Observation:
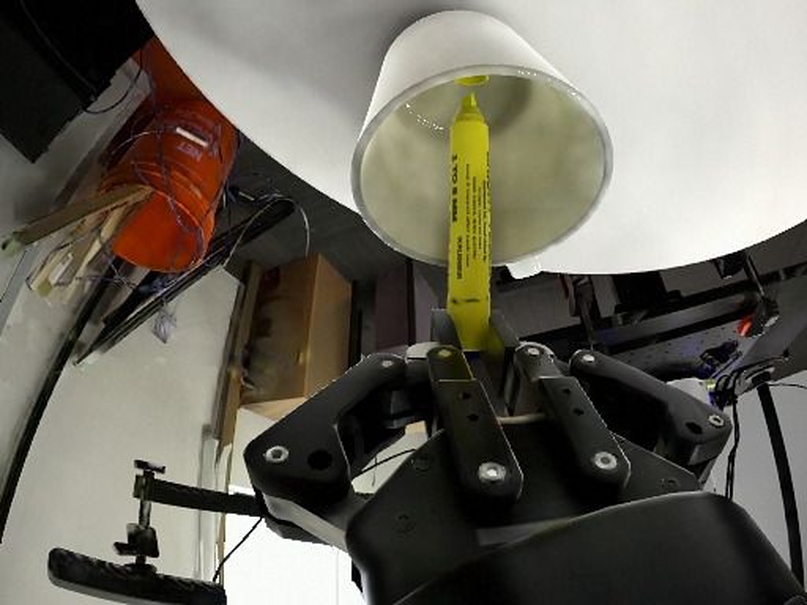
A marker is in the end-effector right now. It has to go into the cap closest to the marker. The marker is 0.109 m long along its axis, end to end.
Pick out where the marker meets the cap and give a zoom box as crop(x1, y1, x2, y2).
crop(390, 10, 550, 170)
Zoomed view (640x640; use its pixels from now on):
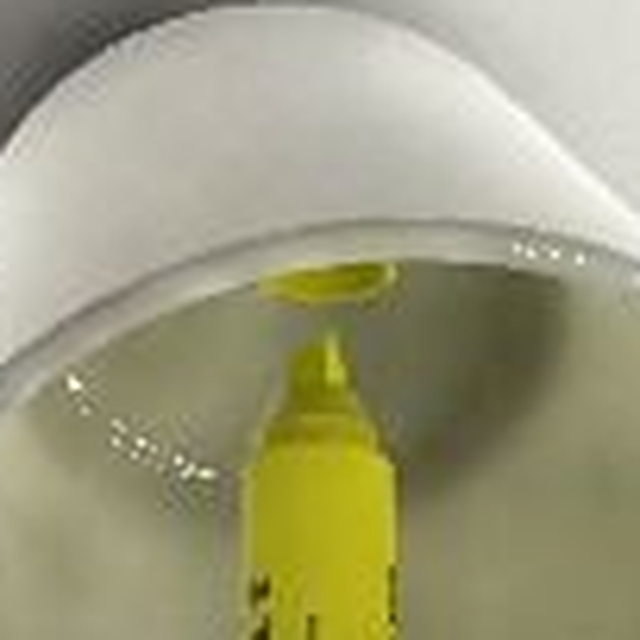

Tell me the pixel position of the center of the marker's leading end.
(317, 335)

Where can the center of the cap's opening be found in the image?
(318, 274)

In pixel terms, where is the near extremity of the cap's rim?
(317, 245)

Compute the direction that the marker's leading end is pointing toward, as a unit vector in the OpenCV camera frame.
[0.01, -1.00, -0.08]

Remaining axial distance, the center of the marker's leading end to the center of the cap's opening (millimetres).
6.7 mm

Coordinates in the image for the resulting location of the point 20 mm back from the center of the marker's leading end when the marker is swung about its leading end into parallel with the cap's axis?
(321, 504)

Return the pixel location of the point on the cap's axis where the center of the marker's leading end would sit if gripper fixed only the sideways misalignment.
(320, 327)

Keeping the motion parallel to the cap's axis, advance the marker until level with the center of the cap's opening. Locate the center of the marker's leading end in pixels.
(316, 282)
